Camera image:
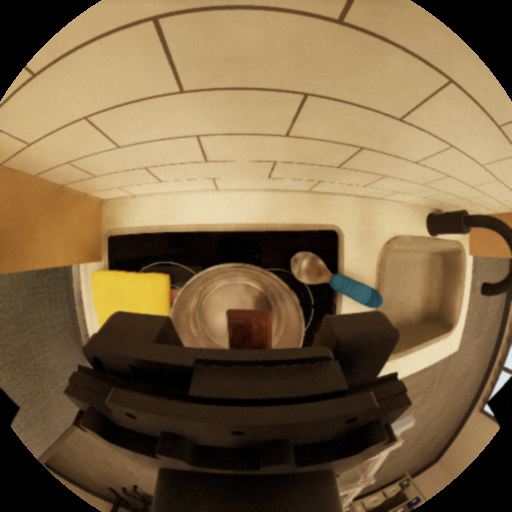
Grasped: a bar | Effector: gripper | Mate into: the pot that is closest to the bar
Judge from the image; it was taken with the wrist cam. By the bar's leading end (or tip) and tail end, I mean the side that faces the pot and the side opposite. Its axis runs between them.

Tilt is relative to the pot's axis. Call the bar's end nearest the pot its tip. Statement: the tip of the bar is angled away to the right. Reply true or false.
true

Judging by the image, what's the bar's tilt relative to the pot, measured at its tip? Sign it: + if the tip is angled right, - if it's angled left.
8°

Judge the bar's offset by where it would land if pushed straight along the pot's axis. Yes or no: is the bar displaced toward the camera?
No

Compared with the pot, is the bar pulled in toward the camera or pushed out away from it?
Pushed out

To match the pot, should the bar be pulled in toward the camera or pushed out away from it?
Pulled in

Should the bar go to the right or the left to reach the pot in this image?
The left
